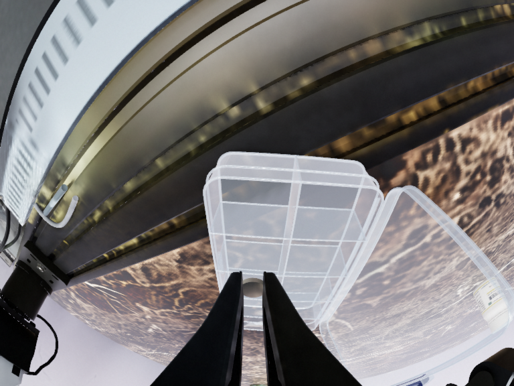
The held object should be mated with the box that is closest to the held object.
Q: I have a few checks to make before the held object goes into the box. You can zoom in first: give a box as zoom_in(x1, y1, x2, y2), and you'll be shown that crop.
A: zoom_in(200, 220, 350, 370)
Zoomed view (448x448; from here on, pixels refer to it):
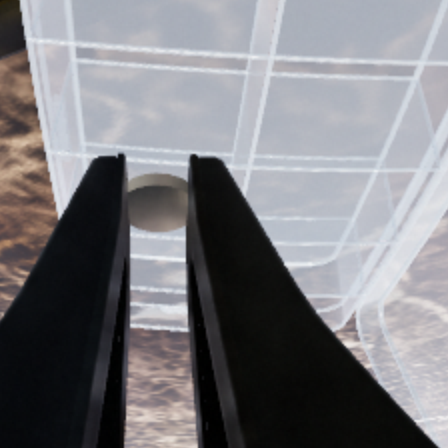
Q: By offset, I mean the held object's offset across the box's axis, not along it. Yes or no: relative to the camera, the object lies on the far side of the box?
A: No
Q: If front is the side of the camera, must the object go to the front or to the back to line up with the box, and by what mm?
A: To the back, 7 mm.
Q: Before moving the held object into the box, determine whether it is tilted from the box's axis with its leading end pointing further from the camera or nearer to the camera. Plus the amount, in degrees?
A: 8 degrees further
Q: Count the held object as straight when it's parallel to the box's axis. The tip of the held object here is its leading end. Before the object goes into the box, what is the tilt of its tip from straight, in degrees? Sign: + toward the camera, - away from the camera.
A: -8°
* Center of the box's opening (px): (147, 202)
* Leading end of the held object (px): (158, 191)
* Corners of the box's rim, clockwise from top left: (50, 152), (246, 168), (231, 241), (64, 227)
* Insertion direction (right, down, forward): [0.07, -0.57, 0.82]
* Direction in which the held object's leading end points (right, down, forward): [0.00, -0.46, 0.89]
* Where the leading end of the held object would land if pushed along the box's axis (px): (159, 181)
